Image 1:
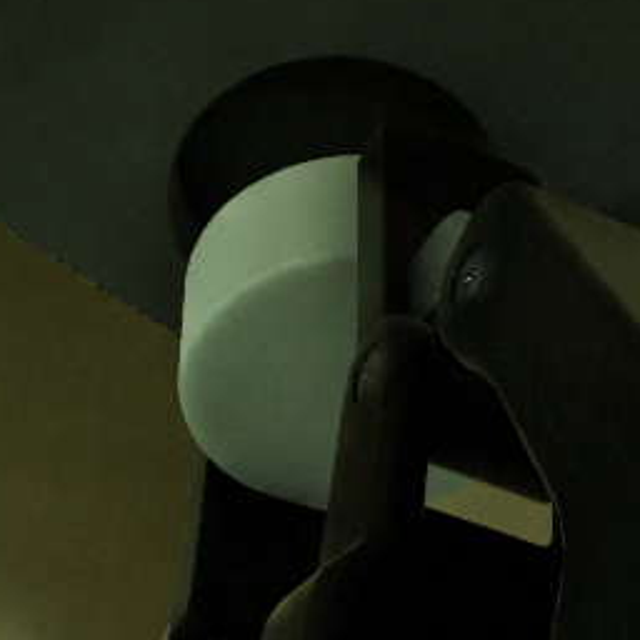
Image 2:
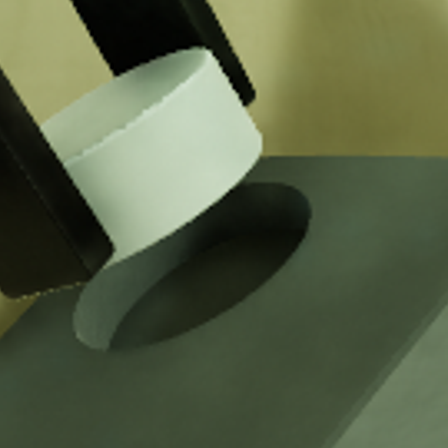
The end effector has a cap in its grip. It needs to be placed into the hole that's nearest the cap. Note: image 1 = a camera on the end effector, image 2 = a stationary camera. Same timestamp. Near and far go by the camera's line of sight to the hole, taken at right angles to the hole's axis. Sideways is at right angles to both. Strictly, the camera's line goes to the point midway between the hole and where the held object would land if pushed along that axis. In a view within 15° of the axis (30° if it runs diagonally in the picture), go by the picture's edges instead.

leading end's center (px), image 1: (356, 292)
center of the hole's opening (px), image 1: (336, 207)
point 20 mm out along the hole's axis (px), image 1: (334, 296)
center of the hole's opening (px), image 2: (187, 259)
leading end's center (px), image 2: (146, 201)
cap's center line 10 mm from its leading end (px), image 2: (116, 155)
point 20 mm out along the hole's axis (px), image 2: (129, 168)
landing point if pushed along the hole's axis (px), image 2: (175, 247)
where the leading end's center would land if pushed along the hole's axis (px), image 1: (356, 245)

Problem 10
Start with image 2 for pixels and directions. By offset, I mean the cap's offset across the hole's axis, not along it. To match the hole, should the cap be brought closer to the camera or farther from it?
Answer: Closer

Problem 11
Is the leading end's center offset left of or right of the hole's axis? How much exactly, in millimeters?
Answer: left, 0.6 mm

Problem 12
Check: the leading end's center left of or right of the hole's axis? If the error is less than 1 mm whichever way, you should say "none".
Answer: none

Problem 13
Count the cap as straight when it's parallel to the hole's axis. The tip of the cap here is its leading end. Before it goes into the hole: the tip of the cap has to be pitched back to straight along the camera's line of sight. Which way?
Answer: Away from the lens

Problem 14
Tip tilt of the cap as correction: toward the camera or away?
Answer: As correction, the tip should be tilted 5° away from the camera.
